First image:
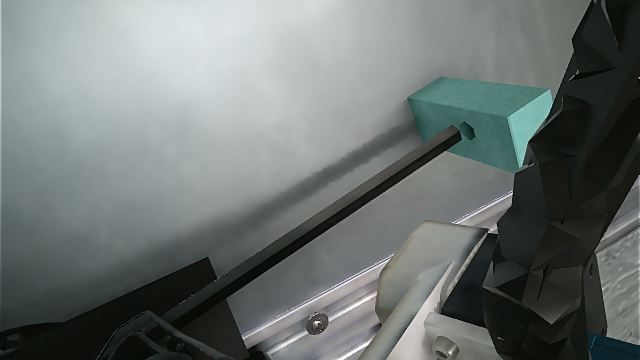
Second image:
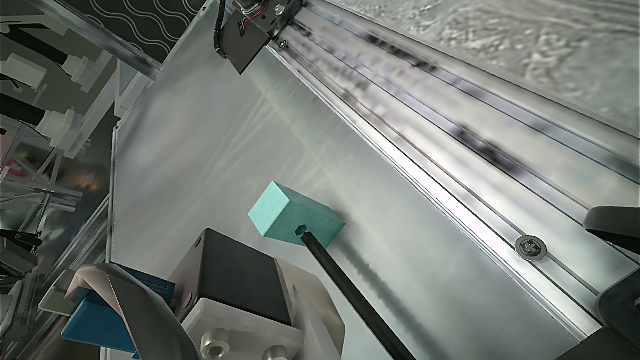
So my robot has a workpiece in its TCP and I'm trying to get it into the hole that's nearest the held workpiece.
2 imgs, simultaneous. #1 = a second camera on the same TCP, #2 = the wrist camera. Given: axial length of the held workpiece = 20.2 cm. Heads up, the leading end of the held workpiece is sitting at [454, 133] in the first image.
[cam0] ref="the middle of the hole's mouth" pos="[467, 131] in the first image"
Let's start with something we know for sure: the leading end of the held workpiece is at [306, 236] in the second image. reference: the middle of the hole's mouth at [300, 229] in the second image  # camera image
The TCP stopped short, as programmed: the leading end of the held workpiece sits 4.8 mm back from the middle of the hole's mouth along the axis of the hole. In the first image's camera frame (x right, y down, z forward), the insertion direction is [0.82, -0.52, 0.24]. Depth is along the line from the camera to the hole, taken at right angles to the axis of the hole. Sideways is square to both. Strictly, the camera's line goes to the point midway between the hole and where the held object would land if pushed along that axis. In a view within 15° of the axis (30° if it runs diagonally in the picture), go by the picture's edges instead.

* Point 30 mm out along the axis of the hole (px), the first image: [414, 165]
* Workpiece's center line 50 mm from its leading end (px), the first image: [364, 193]
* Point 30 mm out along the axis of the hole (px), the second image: [326, 261]
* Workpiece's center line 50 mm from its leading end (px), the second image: [353, 296]
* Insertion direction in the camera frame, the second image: [-0.55, -0.51, 0.66]
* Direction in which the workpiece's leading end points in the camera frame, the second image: [-0.55, -0.50, 0.67]
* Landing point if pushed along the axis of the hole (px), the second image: [302, 231]
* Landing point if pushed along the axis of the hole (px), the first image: [463, 128]

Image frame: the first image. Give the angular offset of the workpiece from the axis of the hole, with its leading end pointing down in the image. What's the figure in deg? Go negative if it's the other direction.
0

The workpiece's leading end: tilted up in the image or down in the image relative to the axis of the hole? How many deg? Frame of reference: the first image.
0°

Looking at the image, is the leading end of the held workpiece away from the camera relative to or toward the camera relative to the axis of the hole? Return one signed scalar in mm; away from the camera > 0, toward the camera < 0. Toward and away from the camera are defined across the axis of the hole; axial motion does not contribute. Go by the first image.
1.6

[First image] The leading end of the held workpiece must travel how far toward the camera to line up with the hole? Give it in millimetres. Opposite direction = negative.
1.6
